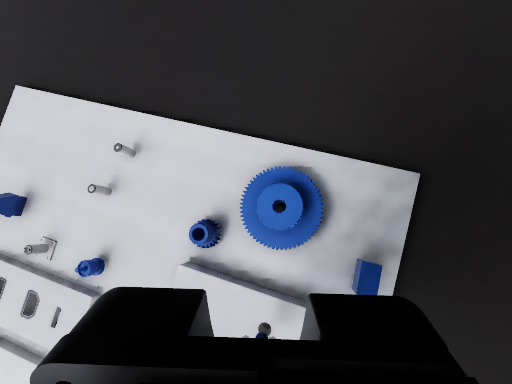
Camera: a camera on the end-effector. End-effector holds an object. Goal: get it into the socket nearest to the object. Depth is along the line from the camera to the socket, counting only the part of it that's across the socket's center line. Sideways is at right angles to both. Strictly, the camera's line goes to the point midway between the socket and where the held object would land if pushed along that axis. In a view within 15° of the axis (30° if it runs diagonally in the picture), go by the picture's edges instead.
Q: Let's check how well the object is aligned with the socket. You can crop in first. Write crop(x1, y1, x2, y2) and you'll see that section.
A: crop(220, 270, 320, 370)
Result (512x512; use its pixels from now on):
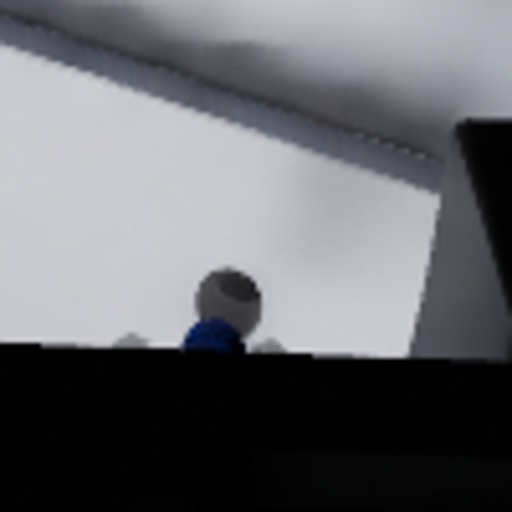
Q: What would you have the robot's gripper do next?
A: Tilt the object's back end 3 degrees left and 8 degrees to the far side, pivoting on its leading end. Then slide it straight in.
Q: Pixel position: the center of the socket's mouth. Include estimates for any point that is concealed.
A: [229, 304]
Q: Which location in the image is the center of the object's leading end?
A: [213, 353]
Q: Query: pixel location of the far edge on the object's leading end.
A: [200, 387]
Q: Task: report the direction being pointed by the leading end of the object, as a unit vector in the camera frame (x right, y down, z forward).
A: [0.08, 0.24, 0.97]
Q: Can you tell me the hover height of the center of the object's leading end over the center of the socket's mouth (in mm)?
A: 15.9 mm
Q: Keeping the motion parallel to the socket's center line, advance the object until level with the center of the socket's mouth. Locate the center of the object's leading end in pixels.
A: [232, 305]
